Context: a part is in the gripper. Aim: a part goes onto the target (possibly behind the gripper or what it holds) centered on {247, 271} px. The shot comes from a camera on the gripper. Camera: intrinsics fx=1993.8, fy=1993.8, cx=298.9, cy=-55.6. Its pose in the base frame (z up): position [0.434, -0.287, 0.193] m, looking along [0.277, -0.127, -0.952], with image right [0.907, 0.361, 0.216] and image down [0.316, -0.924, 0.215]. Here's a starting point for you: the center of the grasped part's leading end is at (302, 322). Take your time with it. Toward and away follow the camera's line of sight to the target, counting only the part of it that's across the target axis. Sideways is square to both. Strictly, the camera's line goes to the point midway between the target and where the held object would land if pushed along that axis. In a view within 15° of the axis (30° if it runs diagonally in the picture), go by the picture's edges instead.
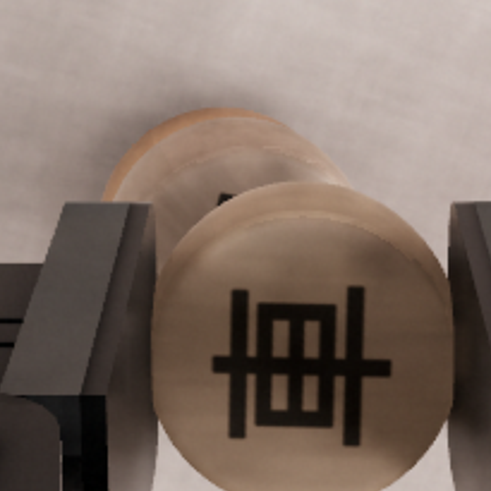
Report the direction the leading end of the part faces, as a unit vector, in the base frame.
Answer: [0.24, 0.00, -0.97]
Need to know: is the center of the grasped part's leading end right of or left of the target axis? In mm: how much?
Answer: right, 2.2 mm
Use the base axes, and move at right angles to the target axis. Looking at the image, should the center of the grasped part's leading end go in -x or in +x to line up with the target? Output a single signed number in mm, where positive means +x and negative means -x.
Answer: +1.3
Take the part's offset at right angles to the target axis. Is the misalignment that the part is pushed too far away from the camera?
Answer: No
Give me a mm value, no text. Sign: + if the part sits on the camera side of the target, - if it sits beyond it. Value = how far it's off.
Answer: 3.8
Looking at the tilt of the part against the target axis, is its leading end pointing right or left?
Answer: right
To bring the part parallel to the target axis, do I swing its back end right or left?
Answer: right
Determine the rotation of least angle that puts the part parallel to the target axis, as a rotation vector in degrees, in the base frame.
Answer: [0, 14, 0]
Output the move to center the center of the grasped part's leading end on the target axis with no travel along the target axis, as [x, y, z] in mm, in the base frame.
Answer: [1.3, -4.2, 0.0]
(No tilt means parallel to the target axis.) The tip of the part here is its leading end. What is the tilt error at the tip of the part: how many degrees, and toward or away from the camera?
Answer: 10.1° away from the camera
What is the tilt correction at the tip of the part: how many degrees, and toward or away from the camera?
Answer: 10.1° toward the camera
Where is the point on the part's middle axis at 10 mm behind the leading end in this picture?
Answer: (302, 363)
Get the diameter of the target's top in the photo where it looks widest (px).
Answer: 262 px
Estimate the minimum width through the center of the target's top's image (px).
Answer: 237 px
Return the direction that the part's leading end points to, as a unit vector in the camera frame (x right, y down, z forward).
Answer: [0.00, -0.14, 0.99]
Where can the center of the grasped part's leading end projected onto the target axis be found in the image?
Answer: (298, 372)
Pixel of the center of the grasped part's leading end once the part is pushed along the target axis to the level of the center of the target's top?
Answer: (250, 227)
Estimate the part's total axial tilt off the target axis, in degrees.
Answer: 13.6°
